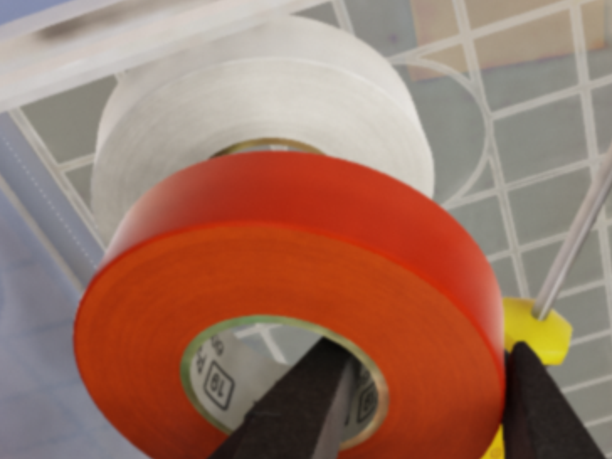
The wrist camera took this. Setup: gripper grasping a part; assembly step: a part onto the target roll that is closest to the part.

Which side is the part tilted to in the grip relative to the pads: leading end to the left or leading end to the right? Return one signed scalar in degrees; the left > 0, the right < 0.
1
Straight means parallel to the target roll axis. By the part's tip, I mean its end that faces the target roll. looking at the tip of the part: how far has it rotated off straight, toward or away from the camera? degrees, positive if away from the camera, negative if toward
+3°
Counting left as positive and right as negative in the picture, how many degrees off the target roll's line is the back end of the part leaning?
16°
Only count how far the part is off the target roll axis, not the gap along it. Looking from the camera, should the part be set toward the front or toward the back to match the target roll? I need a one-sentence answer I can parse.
It should be set toward the front.
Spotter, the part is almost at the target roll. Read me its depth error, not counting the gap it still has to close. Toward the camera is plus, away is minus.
-0.9 mm
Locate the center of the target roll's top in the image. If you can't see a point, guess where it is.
(267, 204)
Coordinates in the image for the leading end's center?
(302, 310)
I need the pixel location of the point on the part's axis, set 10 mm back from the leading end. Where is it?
(292, 351)
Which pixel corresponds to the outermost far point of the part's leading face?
(313, 433)
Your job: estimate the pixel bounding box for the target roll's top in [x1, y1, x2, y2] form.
[88, 57, 435, 320]
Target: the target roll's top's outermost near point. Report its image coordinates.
(248, 56)
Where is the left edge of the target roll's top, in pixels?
(92, 226)
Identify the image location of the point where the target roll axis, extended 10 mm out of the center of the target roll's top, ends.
(271, 236)
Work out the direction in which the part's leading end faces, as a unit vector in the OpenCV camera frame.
[0.14, -0.58, 0.80]
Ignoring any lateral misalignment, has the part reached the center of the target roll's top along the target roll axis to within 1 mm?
no
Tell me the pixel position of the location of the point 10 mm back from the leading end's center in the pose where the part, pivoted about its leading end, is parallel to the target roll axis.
(308, 352)
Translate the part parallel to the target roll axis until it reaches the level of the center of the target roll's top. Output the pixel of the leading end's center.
(288, 204)
